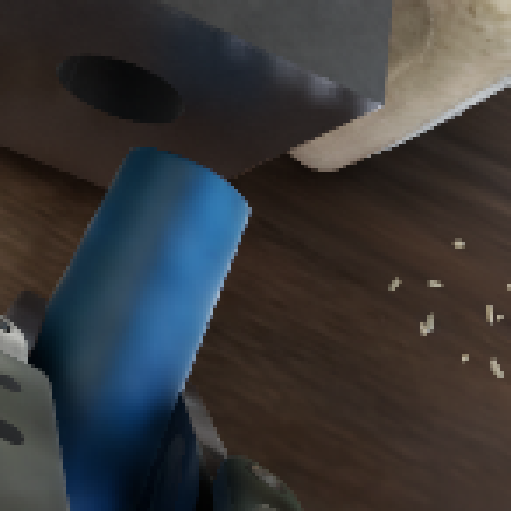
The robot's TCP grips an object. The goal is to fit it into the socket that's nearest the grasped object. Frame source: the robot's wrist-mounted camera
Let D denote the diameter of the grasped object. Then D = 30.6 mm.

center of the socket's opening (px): (120, 91)
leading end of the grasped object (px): (187, 181)
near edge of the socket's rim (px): (124, 60)
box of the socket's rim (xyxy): [57, 54, 184, 123]
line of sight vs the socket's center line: 66°
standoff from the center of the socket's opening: 15.1 mm
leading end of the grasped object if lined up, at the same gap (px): (99, 149)
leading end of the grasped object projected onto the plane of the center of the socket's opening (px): (203, 122)
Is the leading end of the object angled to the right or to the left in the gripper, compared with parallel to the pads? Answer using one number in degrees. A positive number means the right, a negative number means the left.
1
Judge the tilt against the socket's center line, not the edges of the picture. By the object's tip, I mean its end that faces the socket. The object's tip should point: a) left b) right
a
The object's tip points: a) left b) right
b
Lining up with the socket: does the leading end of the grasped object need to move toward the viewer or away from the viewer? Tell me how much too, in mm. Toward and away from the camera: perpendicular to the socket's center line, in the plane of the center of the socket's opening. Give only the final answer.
2.5 mm toward
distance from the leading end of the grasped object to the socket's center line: 21.6 mm
